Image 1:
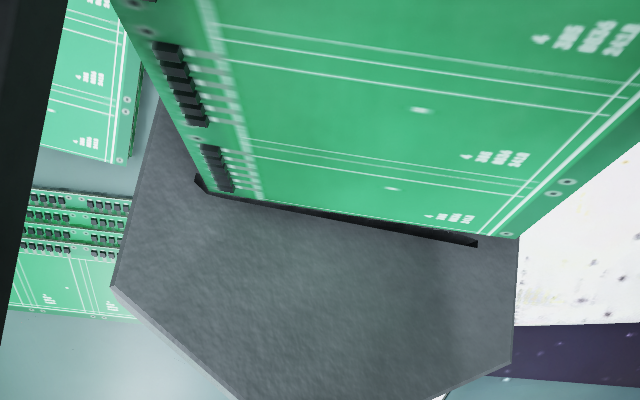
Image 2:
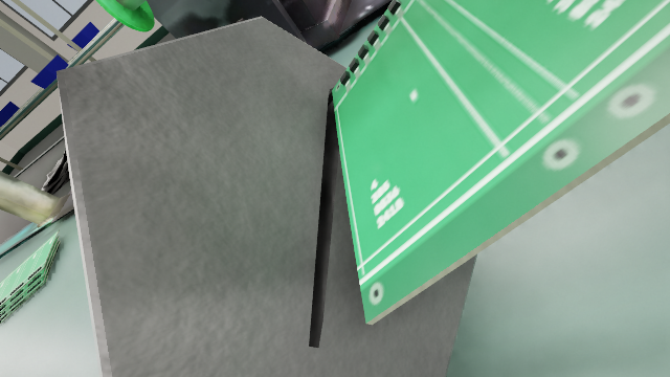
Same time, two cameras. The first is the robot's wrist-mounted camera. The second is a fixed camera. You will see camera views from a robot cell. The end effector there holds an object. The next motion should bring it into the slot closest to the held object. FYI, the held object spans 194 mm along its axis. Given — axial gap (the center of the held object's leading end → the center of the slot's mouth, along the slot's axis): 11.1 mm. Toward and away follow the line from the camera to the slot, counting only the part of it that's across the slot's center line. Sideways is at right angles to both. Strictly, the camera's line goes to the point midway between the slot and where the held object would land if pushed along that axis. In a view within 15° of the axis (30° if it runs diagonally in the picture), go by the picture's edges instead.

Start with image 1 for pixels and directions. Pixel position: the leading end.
(360,213)
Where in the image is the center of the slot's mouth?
(343,212)
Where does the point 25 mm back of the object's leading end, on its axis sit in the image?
(368,181)
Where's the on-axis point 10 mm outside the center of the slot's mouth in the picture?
(355,203)
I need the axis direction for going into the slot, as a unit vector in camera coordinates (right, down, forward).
[-0.26, 0.24, 0.93]
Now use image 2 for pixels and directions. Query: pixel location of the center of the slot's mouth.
(330,183)
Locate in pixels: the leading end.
(344,164)
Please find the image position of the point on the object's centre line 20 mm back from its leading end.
(396,101)
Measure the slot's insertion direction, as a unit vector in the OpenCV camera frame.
[-0.53, 0.44, 0.72]
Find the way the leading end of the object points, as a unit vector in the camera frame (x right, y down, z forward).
[-0.55, 0.64, 0.54]
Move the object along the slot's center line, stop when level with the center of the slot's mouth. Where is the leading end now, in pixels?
(321,185)
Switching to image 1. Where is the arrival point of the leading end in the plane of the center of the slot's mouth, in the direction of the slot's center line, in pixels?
(347,222)
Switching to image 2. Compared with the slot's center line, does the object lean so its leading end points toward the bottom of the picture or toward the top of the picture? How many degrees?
8° down
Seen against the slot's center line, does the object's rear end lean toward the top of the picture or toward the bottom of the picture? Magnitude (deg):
8° up
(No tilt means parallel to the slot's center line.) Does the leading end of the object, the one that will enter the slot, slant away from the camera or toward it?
toward
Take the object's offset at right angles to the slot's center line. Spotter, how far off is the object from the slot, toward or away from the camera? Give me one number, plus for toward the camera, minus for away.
+2.8 mm
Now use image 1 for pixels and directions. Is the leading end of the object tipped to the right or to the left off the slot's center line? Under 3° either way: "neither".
Right
